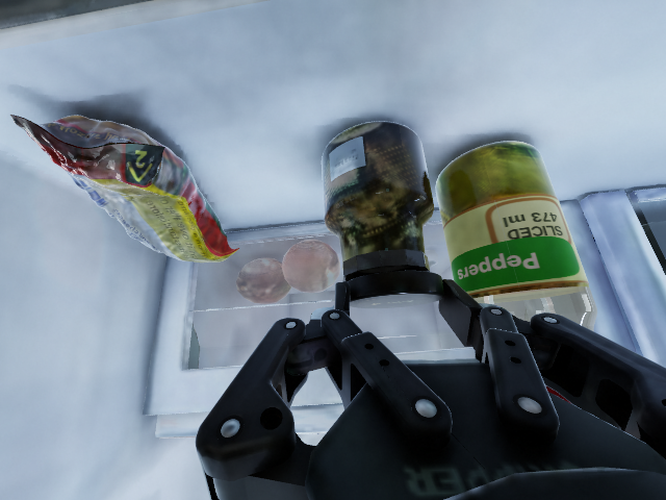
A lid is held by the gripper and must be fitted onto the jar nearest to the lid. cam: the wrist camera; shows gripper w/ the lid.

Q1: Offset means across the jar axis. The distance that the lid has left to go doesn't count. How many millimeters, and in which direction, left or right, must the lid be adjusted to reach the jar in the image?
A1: 3.1 mm, left
